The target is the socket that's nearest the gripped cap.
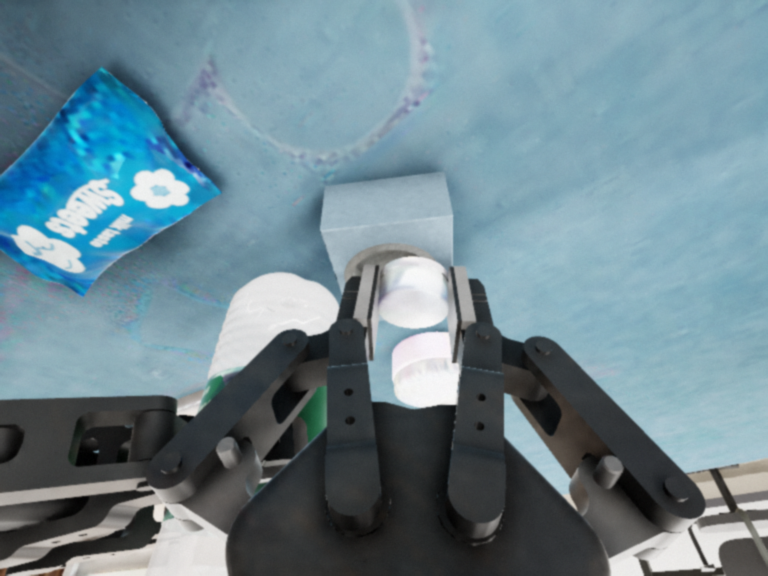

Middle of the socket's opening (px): [391, 276]
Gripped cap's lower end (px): [414, 276]
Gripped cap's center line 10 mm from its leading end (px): [413, 294]
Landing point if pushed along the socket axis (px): [413, 270]
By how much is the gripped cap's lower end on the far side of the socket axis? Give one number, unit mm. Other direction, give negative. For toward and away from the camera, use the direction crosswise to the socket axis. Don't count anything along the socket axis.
-3.1
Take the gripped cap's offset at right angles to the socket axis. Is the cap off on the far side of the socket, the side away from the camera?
No
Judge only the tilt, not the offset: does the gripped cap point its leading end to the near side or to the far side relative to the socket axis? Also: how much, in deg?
Near side, 2°
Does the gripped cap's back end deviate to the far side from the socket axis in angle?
Yes
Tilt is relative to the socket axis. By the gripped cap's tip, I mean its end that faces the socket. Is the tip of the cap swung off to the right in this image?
Yes.
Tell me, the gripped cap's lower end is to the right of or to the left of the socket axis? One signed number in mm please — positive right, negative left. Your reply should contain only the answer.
+10.0
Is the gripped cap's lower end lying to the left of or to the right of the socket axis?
Right
